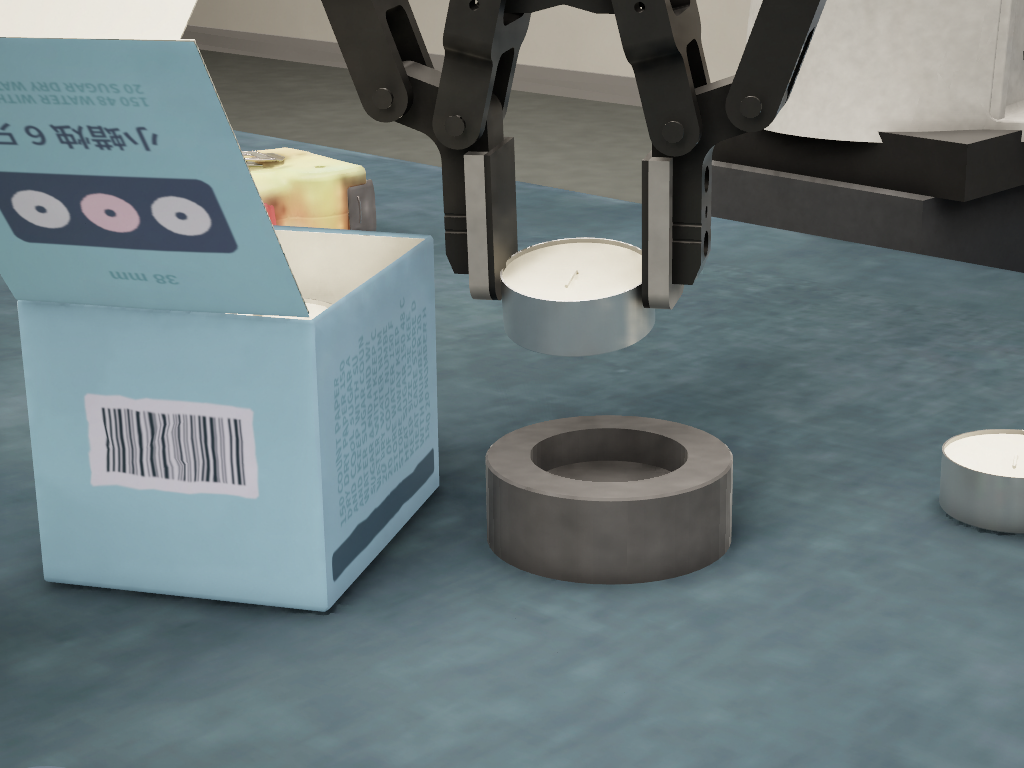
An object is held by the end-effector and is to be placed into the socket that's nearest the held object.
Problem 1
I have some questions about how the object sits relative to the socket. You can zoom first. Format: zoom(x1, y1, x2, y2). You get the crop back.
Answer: zoom(440, 170, 820, 550)
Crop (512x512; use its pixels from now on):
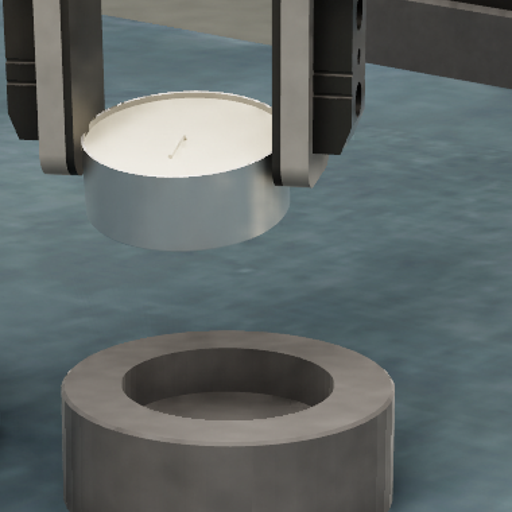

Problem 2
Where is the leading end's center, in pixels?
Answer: (187, 206)

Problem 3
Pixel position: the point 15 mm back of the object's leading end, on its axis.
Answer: (183, 132)

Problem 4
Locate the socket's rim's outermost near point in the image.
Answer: (228, 420)

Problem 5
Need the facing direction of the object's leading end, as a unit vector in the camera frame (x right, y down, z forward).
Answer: [0.06, 0.88, 0.46]

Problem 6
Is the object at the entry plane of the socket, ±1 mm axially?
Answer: no

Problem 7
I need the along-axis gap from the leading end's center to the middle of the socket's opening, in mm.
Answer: 32 mm

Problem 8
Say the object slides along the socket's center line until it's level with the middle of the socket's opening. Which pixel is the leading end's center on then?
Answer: (188, 367)

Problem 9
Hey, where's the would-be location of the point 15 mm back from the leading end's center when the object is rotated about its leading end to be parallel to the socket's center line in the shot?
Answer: (187, 127)

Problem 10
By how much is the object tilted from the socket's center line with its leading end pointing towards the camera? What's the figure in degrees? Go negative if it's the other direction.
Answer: -10

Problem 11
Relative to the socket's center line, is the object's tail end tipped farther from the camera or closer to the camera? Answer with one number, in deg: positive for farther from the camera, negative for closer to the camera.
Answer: -10

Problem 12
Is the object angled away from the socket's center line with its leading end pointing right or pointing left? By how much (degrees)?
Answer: right, 3°

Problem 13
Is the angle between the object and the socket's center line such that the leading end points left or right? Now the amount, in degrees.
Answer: right, 3°

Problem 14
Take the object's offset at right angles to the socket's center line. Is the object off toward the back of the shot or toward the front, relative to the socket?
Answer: Toward the back

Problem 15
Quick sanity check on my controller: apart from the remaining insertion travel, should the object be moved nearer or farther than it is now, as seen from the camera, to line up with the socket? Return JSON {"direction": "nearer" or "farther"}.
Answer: {"direction": "nearer"}

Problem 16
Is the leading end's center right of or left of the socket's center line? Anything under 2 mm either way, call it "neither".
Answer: left

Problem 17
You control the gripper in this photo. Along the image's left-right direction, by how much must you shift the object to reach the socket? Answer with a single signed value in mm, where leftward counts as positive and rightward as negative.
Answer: -7 mm
